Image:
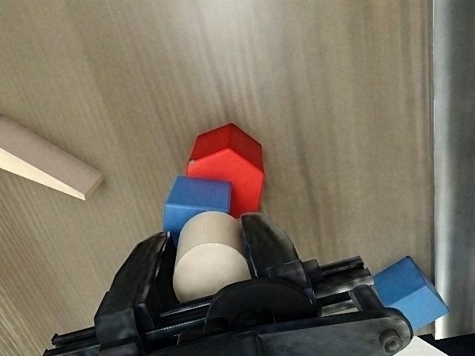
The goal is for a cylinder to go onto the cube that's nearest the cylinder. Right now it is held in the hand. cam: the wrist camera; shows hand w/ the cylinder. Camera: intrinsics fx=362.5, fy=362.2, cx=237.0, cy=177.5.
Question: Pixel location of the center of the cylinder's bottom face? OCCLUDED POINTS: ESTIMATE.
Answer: (212, 242)
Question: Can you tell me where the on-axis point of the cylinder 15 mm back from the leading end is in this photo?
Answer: (212, 260)
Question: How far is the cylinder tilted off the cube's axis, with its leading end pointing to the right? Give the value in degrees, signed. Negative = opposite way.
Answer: -4
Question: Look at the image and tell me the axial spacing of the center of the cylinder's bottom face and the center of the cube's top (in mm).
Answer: 3.3
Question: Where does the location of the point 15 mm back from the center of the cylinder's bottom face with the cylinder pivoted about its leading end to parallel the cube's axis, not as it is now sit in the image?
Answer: (208, 264)
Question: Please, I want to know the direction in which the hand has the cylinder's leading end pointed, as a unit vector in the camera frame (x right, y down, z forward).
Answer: [-0.06, -0.31, 0.95]
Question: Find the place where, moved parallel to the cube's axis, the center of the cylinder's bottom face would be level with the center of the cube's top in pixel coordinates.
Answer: (212, 238)
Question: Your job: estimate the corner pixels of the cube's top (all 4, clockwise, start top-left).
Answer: (163, 202), (229, 211), (221, 268), (160, 260)
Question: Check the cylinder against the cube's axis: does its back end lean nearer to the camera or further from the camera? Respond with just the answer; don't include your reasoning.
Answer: nearer
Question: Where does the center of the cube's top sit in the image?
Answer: (193, 236)
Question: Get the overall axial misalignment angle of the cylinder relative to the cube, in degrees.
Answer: 9
